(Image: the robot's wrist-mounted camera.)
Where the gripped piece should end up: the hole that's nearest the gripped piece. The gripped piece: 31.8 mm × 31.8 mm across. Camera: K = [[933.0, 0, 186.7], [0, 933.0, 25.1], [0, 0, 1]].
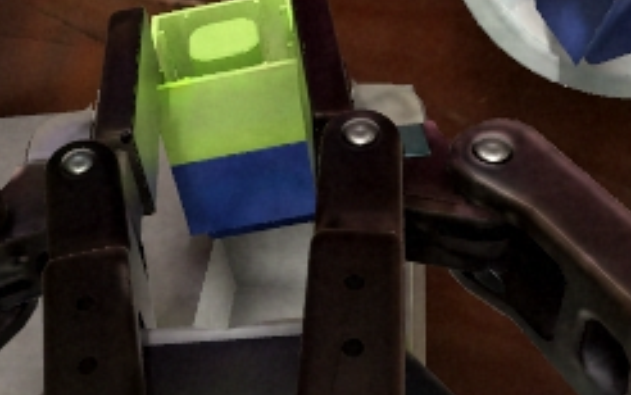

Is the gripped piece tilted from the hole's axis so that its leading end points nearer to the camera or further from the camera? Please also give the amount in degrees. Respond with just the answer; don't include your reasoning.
1° nearer

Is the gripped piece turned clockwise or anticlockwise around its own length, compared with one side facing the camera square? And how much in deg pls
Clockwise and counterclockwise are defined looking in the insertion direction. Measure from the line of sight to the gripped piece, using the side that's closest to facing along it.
5° clockwise

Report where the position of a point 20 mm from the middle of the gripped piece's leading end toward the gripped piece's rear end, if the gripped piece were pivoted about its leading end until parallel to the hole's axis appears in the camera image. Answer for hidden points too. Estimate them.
[243, 124]

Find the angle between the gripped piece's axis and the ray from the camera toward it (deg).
51

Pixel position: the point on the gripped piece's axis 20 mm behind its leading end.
[244, 123]

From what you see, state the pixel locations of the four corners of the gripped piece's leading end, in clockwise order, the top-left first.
[204, 168], [311, 148], [325, 220], [206, 242]

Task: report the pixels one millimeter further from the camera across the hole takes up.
3.3

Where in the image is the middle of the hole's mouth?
[278, 279]

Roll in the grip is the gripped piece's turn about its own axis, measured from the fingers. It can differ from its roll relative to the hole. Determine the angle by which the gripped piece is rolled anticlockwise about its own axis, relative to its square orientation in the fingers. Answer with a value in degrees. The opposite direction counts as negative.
2

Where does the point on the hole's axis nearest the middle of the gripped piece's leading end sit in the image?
[271, 250]

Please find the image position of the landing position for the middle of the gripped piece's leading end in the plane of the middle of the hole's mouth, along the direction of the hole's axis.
[268, 220]

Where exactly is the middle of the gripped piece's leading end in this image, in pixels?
[261, 193]

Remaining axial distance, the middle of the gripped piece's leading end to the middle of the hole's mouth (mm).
8.6 mm

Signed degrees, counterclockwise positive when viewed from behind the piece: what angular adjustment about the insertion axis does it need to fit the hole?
-12

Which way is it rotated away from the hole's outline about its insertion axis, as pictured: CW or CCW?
CCW

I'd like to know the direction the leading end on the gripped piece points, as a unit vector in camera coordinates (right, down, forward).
[0.23, 0.86, 0.46]

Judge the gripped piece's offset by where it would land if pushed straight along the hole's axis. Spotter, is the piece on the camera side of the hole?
No

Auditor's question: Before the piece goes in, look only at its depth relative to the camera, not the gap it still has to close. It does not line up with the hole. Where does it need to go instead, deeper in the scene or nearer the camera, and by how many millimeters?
Nearer the camera, 19.2 mm

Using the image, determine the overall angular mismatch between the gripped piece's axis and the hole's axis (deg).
1
